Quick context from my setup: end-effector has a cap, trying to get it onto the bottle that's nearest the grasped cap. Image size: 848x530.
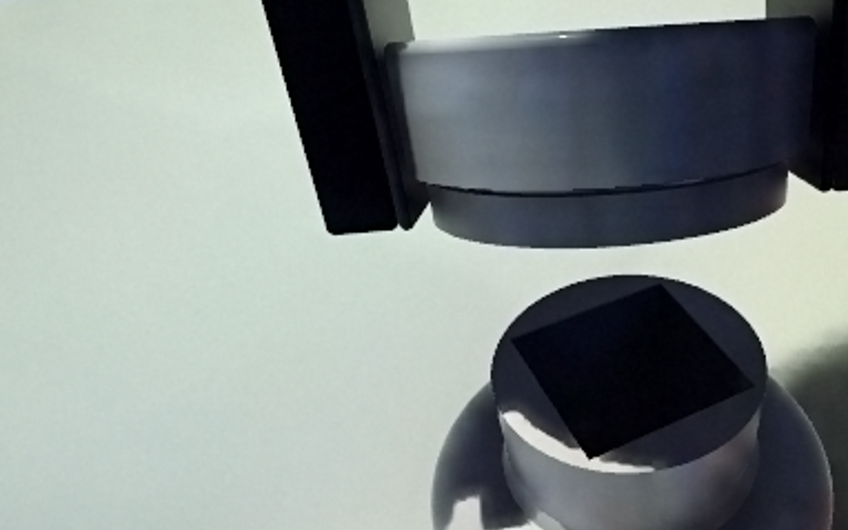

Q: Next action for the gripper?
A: Swing the cap's rear end 21° to the near side, pivoting on its lower end. Shift the cap 1.5 mm right and 7.5 mm to the near side. Then push it straight on.
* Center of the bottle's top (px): (628, 361)
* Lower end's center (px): (609, 200)
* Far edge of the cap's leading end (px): (611, 170)
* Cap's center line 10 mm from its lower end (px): (602, 95)
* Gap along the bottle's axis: 16.3 mm
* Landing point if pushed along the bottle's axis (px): (614, 318)
